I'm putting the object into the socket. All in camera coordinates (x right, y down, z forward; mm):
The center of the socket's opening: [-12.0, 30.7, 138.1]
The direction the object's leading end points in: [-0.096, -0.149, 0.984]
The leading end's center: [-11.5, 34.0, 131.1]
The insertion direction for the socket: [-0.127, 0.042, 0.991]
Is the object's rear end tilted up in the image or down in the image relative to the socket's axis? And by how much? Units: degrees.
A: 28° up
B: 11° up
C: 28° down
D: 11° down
D
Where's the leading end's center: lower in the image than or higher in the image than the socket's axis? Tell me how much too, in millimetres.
Lower, 3.5 mm
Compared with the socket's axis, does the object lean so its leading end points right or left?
Right
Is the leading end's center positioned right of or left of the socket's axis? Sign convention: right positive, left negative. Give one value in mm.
-0.3
